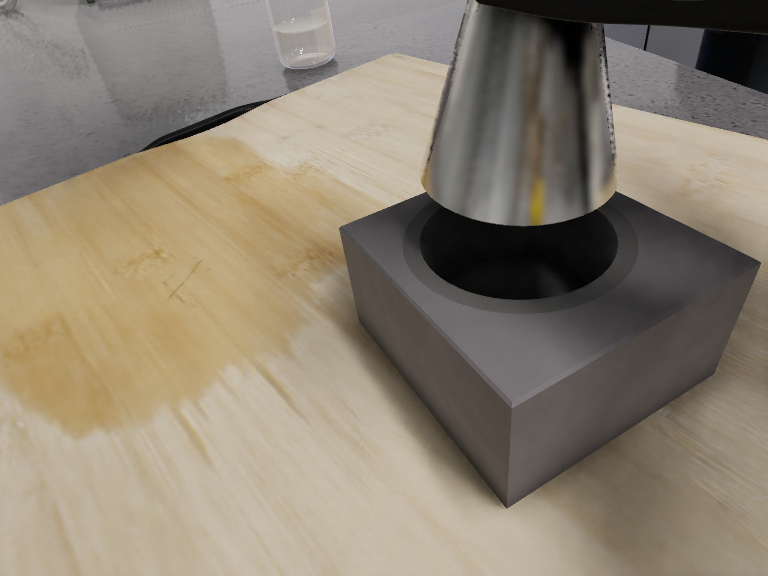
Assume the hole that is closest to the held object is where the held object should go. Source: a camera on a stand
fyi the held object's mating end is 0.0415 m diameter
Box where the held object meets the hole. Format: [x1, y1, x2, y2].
[300, 0, 730, 430]
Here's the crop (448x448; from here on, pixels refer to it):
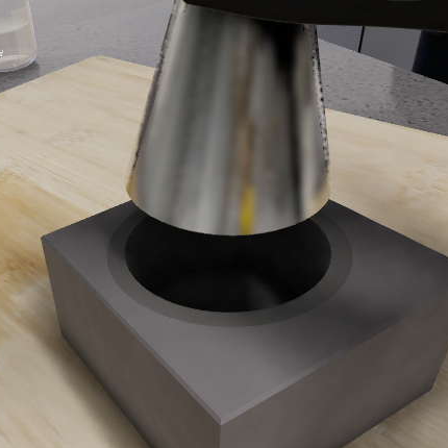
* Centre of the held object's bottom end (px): (224,177)
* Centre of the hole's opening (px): (223,245)
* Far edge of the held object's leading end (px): (226,132)
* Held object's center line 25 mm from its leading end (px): (236,51)
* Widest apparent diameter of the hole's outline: 206 px
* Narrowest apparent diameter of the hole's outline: 117 px
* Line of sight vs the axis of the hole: 55°

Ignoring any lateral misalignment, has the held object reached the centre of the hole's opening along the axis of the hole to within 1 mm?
No
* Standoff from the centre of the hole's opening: 13.4 mm
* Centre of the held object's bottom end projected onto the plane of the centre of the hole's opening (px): (222,231)

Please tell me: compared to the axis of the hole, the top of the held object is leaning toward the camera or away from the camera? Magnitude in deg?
Toward, 1°

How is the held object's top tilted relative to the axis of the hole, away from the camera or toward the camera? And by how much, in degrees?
Toward, 1°

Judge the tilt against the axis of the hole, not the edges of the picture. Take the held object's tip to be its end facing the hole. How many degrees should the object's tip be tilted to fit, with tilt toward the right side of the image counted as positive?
3°

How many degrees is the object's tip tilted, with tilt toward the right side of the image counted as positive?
-3°

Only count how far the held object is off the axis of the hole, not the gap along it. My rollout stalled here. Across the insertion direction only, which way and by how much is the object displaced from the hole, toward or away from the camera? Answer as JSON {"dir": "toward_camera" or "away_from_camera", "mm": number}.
{"dir": "away_from_camera", "mm": 5.5}
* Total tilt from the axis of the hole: 3°
